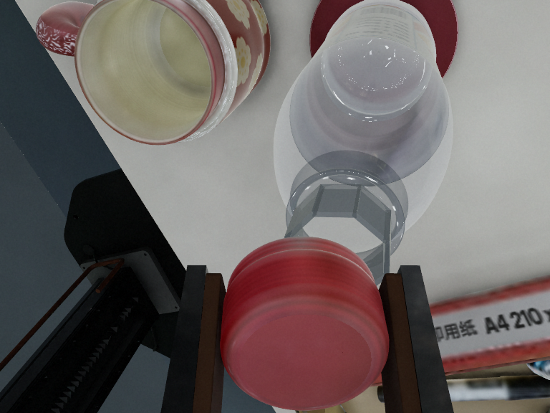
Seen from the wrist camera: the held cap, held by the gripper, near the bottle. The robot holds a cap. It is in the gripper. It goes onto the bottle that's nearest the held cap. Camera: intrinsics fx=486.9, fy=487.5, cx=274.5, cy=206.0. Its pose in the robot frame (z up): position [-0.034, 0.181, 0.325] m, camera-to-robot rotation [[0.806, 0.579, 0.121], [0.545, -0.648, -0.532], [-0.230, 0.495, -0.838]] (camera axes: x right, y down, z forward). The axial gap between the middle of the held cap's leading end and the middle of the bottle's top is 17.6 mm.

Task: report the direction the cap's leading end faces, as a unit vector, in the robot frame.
[-0.18, -0.12, -0.98]
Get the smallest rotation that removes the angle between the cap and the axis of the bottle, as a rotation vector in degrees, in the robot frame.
[7, -11, 0]
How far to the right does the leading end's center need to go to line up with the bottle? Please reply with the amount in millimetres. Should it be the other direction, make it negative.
5.6
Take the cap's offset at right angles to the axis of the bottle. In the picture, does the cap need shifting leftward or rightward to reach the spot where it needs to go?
It needs shifting rightward.
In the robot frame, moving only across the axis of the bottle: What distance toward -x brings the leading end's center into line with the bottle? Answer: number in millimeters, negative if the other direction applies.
-5.2
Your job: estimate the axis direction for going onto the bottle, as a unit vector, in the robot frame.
[0.00, 0.00, -1.00]
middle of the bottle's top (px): (336, 257)
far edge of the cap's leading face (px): (289, 348)
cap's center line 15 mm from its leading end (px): (304, 350)
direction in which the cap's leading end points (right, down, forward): [0.01, -0.51, 0.86]
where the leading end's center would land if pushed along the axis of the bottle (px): (314, 249)
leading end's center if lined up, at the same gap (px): (326, 304)
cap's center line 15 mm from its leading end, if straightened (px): (286, 348)
